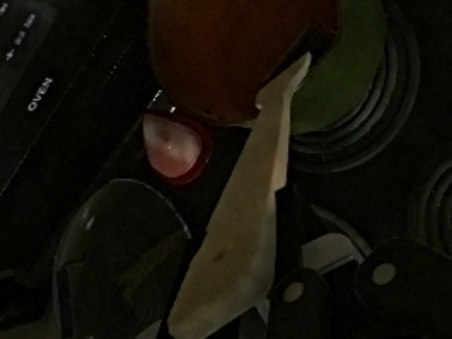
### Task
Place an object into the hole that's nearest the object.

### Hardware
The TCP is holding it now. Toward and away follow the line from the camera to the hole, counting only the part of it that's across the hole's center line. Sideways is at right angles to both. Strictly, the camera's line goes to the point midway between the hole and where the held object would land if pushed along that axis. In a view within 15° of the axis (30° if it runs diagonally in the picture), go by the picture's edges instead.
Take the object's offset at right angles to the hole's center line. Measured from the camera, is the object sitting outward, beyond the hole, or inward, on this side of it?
Inward
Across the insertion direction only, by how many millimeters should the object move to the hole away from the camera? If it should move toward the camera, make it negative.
+4.5 mm
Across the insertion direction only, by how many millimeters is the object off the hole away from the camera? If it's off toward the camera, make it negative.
-4.5 mm
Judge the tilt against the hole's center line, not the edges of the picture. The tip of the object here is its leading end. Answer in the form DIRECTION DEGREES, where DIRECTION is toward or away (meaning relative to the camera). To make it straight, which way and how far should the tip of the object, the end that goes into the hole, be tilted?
toward 10
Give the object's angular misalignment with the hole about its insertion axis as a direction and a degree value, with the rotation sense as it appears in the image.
clockwise 13 deg
